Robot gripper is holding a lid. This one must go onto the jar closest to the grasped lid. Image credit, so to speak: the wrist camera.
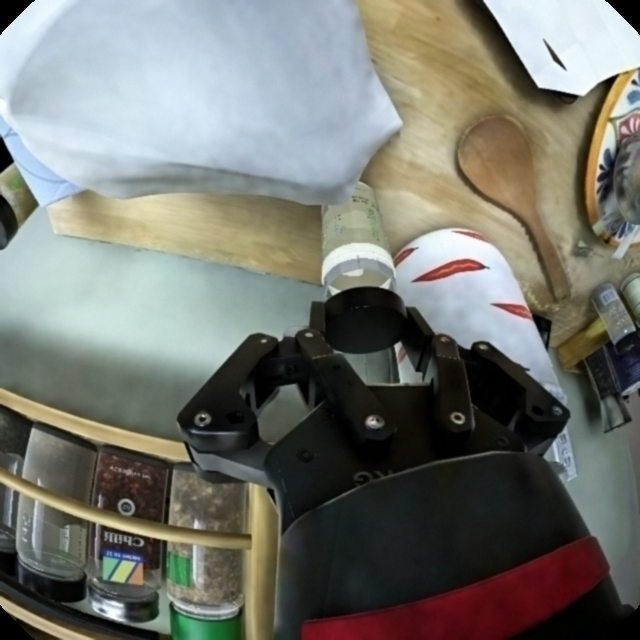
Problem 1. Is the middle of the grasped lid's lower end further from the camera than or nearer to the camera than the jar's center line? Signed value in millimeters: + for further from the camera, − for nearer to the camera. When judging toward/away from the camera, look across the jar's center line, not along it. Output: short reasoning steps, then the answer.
Leading end at (362, 314), jar at (360, 293)
Gap along the axis ≈ 14.5 mm
Pushed straight on, it lands at (360, 295)
Its miss has a component of 2.0 px further from the camera
Scale that way ≈ 1.05 px/mm
Offset = 2.0 / 1.05 = 1.9 mm
=> 1.9

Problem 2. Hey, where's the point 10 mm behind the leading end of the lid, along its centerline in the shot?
(364, 328)

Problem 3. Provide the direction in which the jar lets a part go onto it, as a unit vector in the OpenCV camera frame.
[0.00, -0.82, 0.57]
